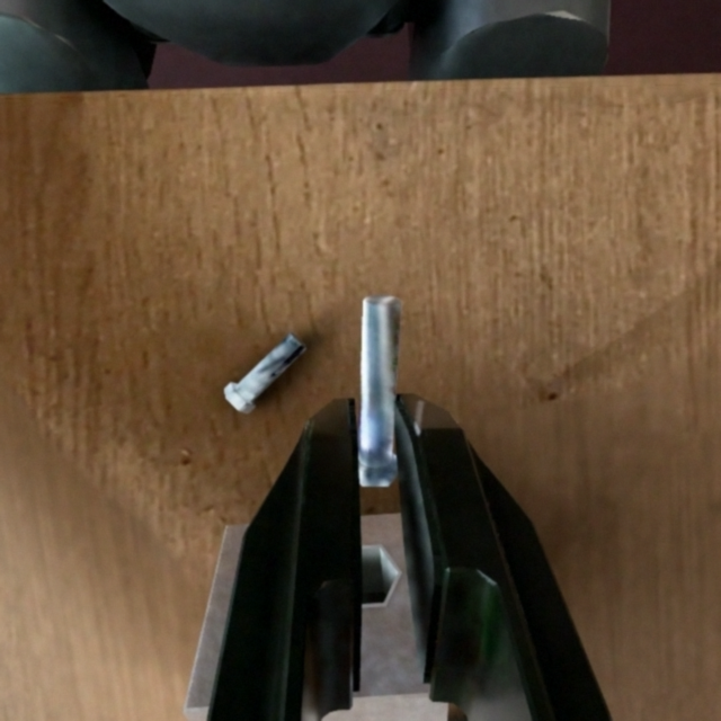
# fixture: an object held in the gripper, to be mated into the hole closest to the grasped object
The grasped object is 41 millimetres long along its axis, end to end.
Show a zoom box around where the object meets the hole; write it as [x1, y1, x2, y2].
[200, 280, 580, 660]
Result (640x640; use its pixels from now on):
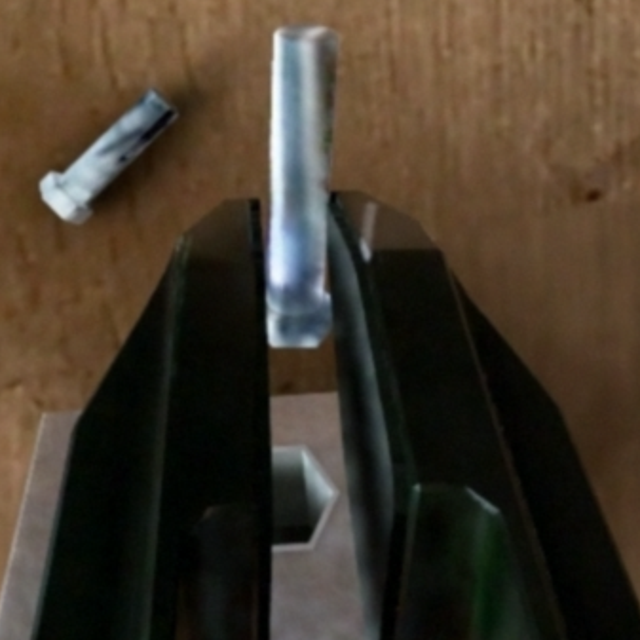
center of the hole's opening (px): [278, 496]
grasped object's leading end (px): [292, 325]
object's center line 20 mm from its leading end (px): [299, 192]
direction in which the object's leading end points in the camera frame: [-0.03, 0.92, 0.39]
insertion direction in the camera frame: [0.08, 0.81, 0.58]
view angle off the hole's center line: 32°
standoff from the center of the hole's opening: 35.3 mm
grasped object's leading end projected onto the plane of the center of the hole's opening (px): [306, 477]

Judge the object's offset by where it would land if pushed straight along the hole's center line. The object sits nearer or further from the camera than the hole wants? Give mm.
Further, 2.6 mm.

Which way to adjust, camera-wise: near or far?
Near.

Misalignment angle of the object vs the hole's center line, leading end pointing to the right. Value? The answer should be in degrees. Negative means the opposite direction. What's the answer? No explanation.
-7

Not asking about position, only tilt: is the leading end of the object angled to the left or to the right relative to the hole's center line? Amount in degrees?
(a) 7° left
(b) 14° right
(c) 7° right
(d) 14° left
a

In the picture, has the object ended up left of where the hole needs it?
No

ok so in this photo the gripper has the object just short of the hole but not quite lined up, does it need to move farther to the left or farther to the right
farther to the left

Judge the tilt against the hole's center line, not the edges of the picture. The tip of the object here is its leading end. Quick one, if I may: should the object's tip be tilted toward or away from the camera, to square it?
Away
